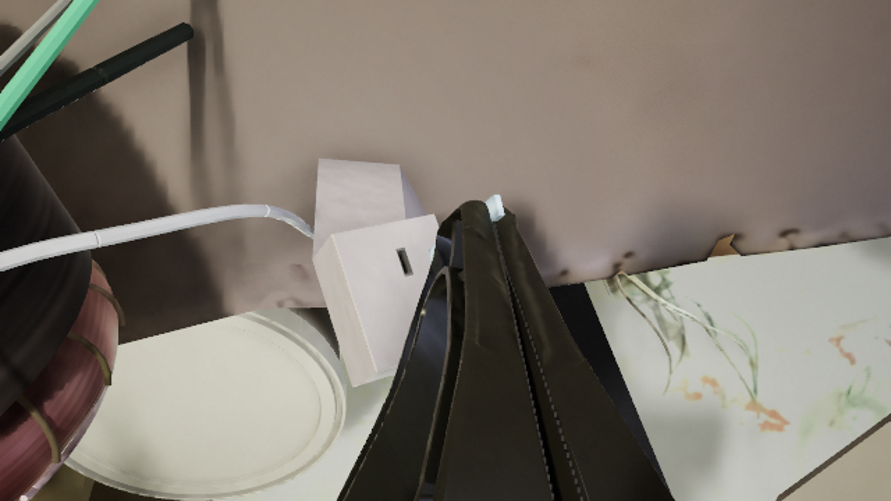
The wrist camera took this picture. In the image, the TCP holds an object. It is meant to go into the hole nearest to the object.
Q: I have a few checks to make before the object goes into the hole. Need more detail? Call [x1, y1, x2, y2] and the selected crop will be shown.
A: [360, 190, 500, 330]
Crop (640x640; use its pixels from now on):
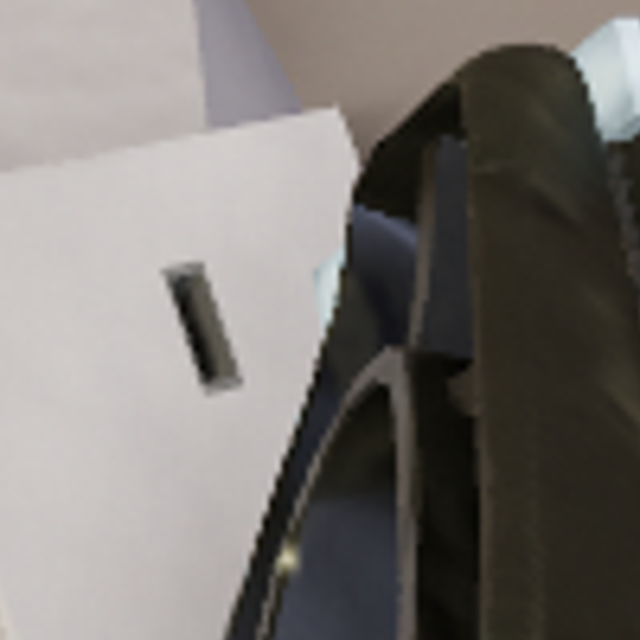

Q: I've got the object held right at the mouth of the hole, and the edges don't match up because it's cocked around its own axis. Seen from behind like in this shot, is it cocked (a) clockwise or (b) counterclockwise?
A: a

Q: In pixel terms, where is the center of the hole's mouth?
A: (202, 327)

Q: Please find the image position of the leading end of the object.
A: (329, 318)

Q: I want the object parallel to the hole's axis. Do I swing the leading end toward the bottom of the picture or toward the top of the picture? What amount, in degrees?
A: 0.3 degrees down

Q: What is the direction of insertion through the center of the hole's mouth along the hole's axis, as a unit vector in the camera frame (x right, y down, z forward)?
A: [-0.40, 0.34, 0.85]

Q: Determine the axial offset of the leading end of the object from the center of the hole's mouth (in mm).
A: 3

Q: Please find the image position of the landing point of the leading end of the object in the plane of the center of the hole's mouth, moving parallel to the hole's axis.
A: (308, 336)

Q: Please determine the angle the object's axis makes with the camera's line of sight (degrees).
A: 30.4

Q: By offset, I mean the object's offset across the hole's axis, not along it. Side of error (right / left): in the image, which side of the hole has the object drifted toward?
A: Right

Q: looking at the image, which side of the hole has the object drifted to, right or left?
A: right
